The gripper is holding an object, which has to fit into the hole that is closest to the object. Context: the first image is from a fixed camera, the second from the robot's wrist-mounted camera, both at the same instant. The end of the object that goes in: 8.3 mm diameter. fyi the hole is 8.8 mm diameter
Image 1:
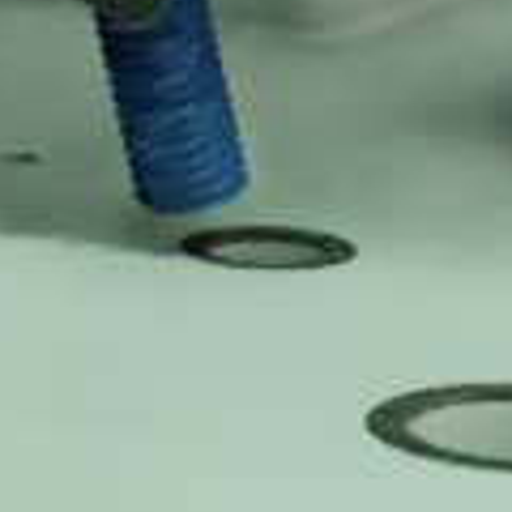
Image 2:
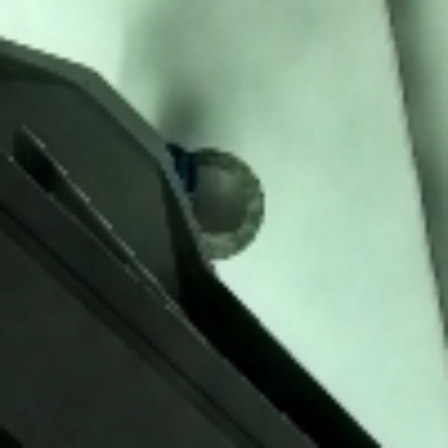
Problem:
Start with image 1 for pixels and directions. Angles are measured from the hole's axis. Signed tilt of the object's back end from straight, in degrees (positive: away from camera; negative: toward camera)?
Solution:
-13°
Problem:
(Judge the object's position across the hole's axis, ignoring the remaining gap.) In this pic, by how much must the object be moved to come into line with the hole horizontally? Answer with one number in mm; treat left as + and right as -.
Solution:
-5.5 mm
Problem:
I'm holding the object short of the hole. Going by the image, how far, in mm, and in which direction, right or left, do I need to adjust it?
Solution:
5.5 mm, right
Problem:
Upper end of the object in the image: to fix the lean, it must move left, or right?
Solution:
right
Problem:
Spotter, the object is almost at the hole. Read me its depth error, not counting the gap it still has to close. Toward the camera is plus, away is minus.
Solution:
+1.6 mm
